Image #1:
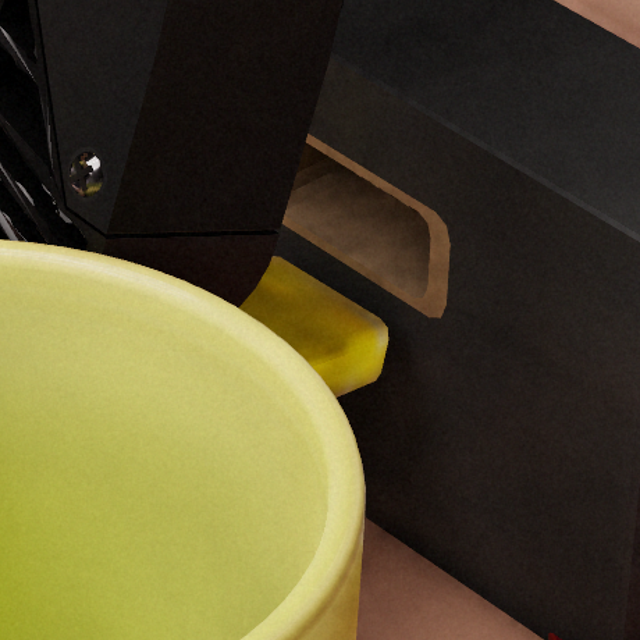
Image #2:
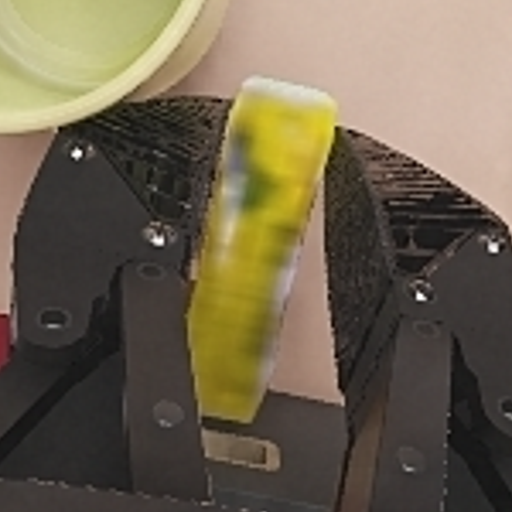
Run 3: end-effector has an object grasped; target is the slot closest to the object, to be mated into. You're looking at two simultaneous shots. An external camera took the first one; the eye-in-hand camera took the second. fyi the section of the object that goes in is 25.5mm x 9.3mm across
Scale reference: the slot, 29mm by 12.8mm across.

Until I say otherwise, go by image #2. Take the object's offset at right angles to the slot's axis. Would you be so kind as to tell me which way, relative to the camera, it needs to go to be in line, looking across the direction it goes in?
Toward the camera
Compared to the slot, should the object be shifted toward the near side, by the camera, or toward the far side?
Toward the near side, 14.0 mm.
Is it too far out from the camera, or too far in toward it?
Too far out from the camera, 14.0 mm.
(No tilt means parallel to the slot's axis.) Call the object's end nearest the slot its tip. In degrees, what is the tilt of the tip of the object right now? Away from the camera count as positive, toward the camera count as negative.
+15°
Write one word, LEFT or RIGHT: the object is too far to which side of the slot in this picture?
LEFT
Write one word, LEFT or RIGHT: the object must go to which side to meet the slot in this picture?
RIGHT
